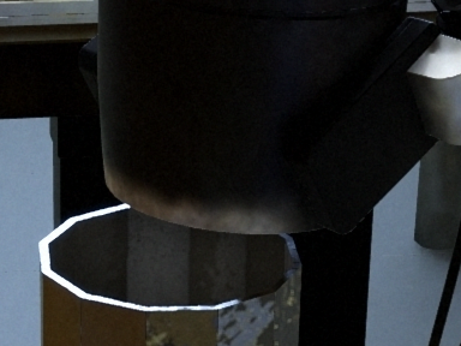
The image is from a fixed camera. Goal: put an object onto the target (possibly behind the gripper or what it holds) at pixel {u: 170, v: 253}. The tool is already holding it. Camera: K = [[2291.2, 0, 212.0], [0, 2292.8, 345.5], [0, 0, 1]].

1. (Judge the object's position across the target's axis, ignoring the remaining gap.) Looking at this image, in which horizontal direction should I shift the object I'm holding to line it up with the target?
To the left.
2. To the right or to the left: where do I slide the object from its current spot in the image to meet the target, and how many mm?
To the left, 12.3 mm
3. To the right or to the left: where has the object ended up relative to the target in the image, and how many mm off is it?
To the right, 12.3 mm
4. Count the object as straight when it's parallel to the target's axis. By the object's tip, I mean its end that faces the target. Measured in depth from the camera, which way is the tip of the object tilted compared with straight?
Toward the camera
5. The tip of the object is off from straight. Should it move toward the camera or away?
away
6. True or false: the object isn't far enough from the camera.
False
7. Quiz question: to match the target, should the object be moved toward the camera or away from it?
Toward it
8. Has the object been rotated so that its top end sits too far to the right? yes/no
yes
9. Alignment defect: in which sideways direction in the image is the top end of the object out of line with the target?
Right
